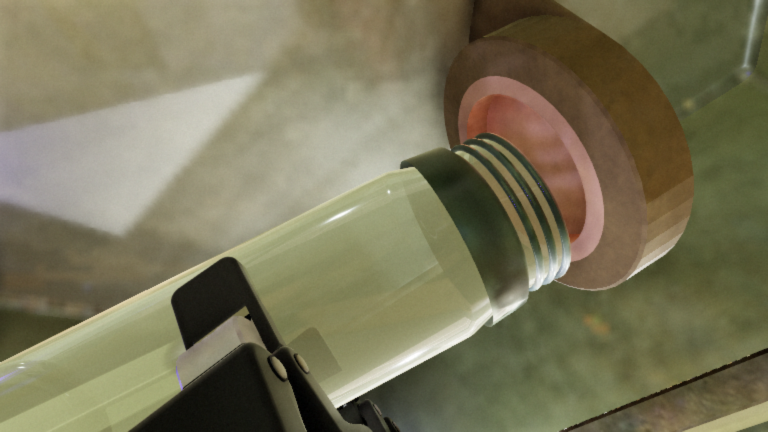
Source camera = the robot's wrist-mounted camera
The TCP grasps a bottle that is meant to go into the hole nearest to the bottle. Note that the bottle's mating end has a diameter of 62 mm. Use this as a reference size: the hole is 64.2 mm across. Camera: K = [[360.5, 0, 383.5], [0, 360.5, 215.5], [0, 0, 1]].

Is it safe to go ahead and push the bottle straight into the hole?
No. Tilt the bottle's tail end 3° down in the image and 5° toward the camera, pivoting on its leading end. Shift the bottle 10.0 mm up in the image and 2.8 mm toward the camera. Then slide it straight in.
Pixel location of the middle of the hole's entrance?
[516, 174]
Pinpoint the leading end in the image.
[514, 205]
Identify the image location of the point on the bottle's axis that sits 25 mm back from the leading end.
[458, 234]
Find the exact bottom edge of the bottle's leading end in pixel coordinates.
[555, 277]
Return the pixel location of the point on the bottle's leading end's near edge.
[551, 187]
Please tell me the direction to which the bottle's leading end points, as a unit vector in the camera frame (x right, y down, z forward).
[0.89, -0.45, 0.07]
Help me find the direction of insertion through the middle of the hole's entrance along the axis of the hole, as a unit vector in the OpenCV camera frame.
[0.87, -0.47, 0.16]
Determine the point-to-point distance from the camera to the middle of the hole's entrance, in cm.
15.0 cm
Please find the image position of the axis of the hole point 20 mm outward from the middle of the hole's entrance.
[473, 198]
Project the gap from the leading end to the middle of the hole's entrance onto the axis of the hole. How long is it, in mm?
6.0 mm
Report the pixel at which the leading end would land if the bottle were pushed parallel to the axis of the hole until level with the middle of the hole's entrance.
[527, 198]
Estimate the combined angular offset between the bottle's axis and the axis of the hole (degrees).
6
